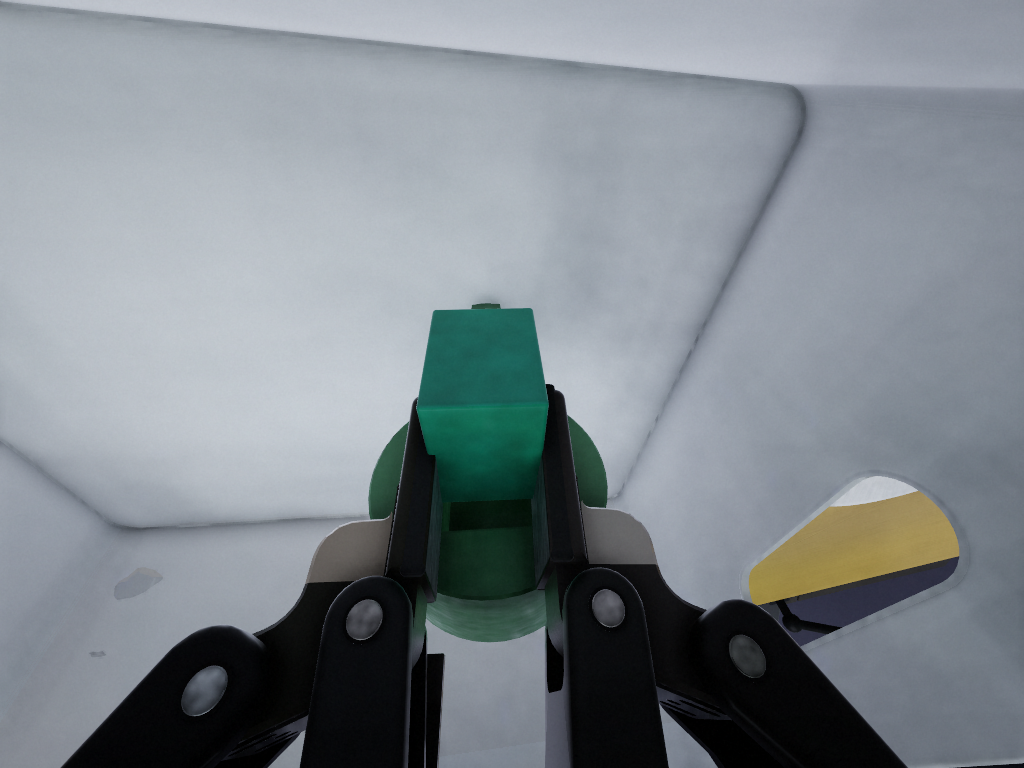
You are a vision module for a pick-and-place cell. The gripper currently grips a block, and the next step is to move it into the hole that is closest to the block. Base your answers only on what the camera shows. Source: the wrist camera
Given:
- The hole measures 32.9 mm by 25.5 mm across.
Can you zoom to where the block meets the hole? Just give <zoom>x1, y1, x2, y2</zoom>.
<zoom>360, 330, 640, 610</zoom>
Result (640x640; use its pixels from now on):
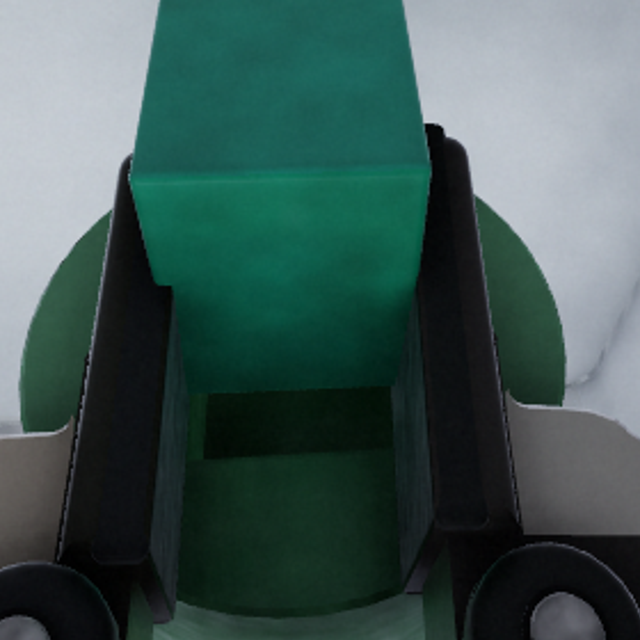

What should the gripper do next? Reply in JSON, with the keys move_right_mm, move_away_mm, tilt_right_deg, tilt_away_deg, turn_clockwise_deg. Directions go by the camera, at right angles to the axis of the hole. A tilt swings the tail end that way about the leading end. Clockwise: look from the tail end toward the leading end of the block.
{"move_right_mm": -0.2, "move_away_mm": -0.8, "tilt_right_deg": -1, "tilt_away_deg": 2, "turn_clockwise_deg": 0}

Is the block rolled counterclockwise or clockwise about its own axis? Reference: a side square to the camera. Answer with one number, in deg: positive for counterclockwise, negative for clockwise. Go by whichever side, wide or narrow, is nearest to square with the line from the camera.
-2
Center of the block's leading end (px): [293, 269]
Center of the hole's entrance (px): [295, 322]
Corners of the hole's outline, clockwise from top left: [197, 222], [387, 213], [417, 446], [176, 461]
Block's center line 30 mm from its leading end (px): [282, 68]
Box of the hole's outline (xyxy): [176, 213, 417, 461]
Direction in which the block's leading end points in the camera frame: [-0.01, 0.72, 0.70]
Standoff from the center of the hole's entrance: 9.1 mm
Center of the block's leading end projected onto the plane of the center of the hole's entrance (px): [296, 316]
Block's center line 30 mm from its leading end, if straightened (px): [277, 62]
